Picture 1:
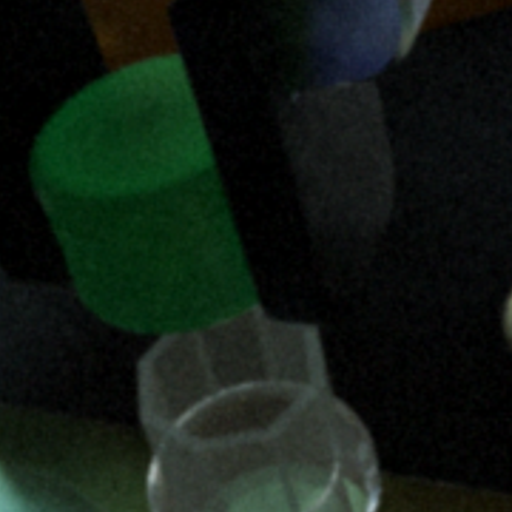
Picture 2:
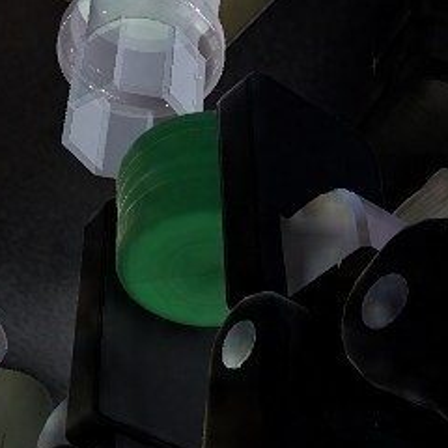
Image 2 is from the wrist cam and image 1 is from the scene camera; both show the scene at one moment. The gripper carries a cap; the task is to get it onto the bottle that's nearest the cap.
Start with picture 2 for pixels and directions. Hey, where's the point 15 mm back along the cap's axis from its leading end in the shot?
(212,254)

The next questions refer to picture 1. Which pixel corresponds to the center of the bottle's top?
(228,371)

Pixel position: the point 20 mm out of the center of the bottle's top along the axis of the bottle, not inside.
(182,228)

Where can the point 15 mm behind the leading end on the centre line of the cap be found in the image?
(154,145)

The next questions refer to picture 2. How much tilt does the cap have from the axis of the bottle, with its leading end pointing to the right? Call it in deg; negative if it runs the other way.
-3

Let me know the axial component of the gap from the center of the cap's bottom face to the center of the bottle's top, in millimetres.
6 mm

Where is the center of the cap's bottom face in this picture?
(210,172)

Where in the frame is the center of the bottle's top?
(131,134)

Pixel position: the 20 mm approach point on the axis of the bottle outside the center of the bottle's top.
(118,244)

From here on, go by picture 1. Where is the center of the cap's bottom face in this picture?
(196,257)

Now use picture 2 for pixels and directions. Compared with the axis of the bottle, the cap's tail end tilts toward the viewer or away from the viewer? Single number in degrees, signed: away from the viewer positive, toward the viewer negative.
-2

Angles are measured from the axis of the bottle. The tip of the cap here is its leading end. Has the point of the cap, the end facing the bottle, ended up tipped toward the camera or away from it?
Away from it

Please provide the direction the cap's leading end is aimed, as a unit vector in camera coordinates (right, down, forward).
[0.01, -0.73, 0.68]

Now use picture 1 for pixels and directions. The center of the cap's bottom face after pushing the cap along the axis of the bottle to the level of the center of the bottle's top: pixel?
(207,295)

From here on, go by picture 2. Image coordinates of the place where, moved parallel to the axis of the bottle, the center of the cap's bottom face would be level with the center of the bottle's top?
(212,142)

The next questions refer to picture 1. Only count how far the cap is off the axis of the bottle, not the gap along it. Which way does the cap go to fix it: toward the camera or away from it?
Toward the camera, 11 mm.

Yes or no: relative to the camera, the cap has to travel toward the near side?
Yes
